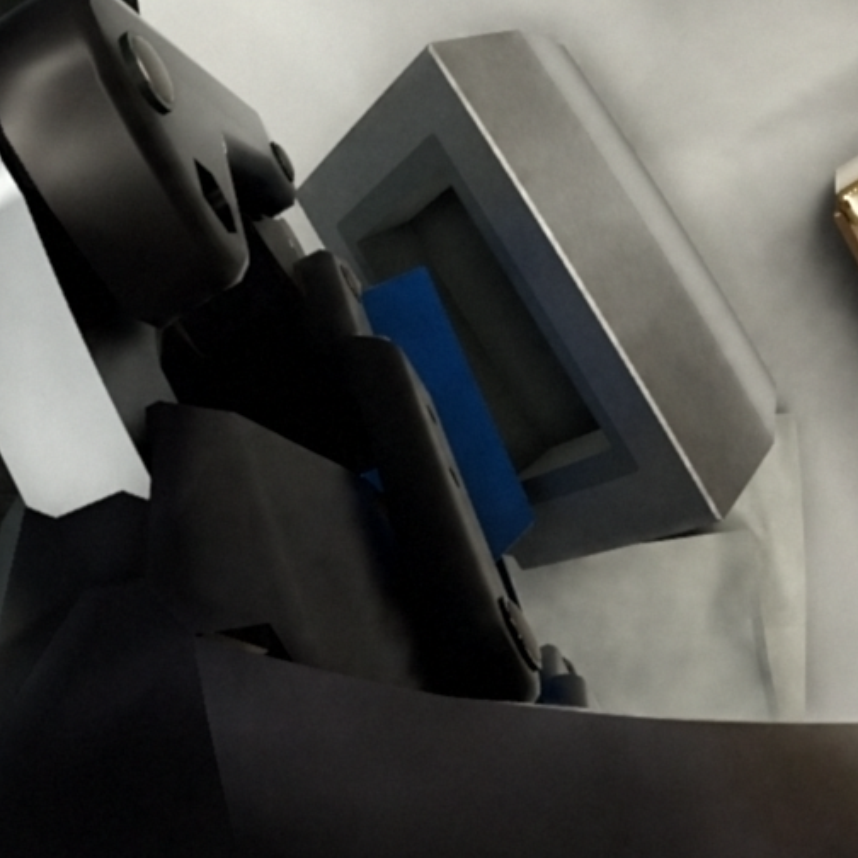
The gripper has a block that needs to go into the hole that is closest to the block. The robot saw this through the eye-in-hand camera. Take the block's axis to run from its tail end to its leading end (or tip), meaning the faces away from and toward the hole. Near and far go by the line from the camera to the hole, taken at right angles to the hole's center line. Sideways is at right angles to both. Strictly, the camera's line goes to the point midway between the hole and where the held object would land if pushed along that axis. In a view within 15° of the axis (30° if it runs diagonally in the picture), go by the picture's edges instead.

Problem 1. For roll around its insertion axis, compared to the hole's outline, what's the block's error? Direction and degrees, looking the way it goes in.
Clockwise 10°

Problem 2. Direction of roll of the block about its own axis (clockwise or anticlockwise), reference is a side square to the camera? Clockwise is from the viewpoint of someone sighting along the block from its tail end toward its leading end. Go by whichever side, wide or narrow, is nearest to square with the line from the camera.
Clockwise

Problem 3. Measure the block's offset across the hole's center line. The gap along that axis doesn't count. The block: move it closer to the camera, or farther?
Closer

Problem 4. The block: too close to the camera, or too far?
Too far

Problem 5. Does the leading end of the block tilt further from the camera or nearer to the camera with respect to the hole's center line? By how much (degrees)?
9 degrees further

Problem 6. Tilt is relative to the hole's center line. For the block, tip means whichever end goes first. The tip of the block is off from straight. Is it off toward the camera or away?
away

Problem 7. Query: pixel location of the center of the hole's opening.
(474, 338)

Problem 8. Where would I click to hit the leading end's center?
(432, 410)

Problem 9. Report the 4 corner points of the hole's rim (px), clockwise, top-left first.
(355, 242), (440, 166), (612, 448), (504, 487)

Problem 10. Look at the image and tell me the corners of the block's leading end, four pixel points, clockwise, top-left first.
(333, 303), (426, 263), (538, 519), (437, 534)

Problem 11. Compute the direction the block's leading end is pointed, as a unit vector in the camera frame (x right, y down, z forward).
[0.53, -0.23, 0.81]

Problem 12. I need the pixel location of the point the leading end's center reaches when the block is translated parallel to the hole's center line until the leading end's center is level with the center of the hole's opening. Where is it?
(447, 400)
